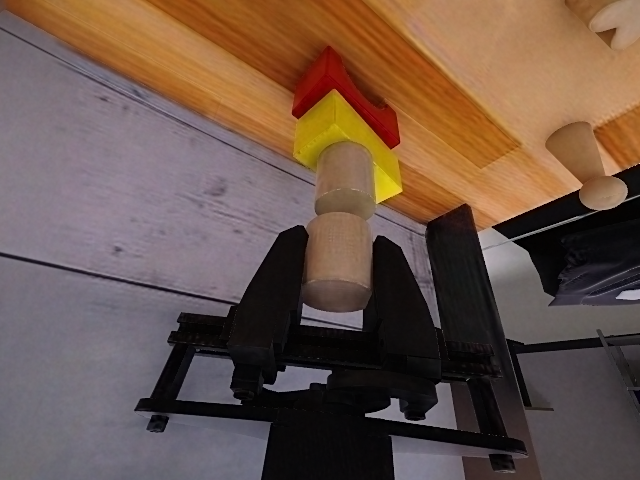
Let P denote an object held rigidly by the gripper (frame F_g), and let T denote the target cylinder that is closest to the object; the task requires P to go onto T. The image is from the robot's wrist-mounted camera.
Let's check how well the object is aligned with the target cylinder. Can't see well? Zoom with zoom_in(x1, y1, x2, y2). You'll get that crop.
zoom_in(260, 160, 450, 350)
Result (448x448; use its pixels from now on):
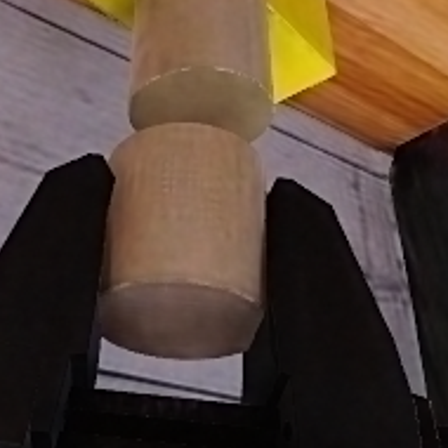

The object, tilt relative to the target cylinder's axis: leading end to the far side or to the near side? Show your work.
If it were straight, the object would be seen about 58° from end-on
It's seen about 52° from end-on
Its rear end leans 58 - 52 = 6° to the near side, so its leading end points to the far side
Final answer: far side
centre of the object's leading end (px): (185, 174)
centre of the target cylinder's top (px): (200, 116)
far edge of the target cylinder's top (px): (199, 156)
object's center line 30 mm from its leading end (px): (177, 325)
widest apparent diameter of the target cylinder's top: 147 px
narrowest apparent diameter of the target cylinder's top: 88 px
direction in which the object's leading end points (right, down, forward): [0.08, -0.80, 0.59]
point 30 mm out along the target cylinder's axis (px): (200, 258)
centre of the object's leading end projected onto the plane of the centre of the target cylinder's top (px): (186, 116)
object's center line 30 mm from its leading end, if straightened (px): (183, 333)
